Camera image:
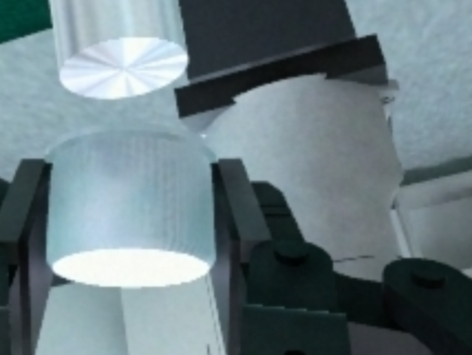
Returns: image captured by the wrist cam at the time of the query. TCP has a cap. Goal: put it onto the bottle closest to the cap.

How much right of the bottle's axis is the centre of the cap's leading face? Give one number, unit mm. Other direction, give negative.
-1.2
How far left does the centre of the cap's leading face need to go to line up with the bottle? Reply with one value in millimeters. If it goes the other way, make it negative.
-1.2
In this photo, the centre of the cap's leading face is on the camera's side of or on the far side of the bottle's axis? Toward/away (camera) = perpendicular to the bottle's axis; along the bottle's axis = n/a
Far side
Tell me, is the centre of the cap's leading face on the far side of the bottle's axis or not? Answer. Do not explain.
Yes
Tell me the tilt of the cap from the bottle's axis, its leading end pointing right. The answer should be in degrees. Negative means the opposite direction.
9
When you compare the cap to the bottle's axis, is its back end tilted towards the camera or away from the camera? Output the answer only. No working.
Towards
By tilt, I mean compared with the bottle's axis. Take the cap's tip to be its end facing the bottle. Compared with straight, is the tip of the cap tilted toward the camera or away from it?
The tip is tilted 2° away from the camera.
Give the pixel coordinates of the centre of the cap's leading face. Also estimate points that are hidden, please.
(131, 157)
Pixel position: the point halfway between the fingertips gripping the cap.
(131, 215)
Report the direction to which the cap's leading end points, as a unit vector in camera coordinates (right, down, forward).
[0.00, -0.85, 0.53]
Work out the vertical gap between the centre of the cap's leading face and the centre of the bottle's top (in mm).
14.9
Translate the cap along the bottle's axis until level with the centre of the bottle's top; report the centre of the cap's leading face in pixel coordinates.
(121, 91)
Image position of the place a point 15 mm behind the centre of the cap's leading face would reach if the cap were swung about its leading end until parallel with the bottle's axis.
(142, 231)
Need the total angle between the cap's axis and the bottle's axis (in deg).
9
